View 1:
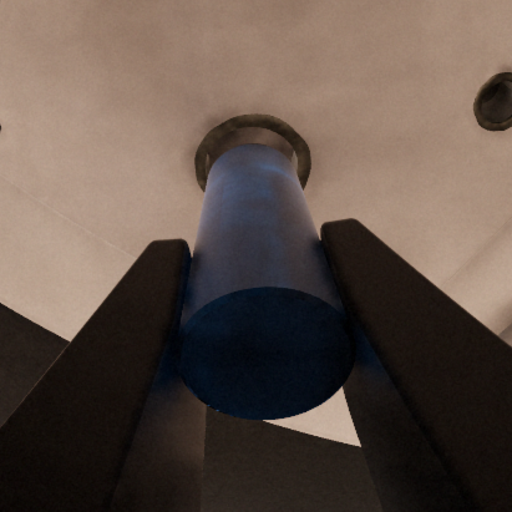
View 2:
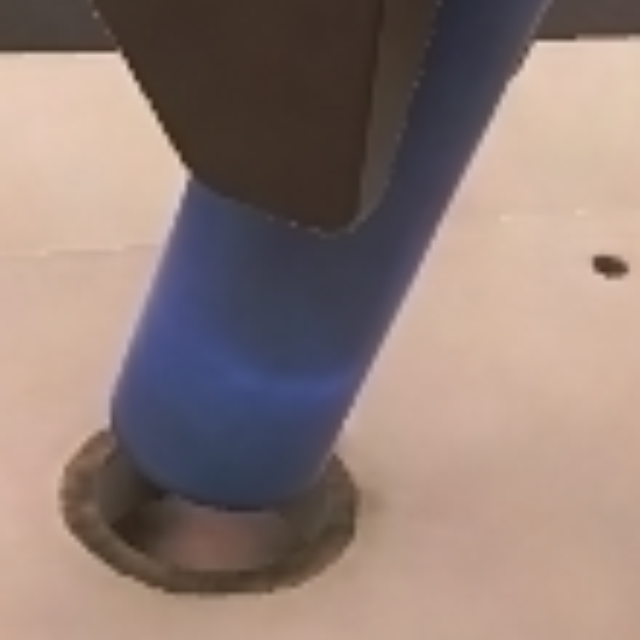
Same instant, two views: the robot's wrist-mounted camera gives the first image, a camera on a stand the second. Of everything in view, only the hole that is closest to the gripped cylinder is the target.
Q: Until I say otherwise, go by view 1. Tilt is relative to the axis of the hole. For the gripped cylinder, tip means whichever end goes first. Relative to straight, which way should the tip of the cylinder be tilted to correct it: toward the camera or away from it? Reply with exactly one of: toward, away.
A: toward
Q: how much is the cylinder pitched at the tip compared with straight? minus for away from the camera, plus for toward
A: -14°
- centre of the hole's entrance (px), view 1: [251, 168]
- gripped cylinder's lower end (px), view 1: [252, 186]
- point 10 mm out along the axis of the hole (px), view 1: [253, 198]
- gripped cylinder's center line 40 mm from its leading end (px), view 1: [262, 311]
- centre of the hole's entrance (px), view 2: [214, 492]
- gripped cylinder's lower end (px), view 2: [218, 430]
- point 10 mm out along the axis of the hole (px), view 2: [225, 387]
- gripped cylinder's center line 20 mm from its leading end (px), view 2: [300, 235]
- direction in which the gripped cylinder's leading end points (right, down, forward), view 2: [-0.43, 0.65, 0.62]
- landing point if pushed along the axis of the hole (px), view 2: [212, 492]
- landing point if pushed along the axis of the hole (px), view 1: [251, 168]
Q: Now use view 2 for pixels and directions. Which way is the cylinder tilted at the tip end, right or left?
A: Left
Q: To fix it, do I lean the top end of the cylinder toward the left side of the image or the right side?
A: Left side
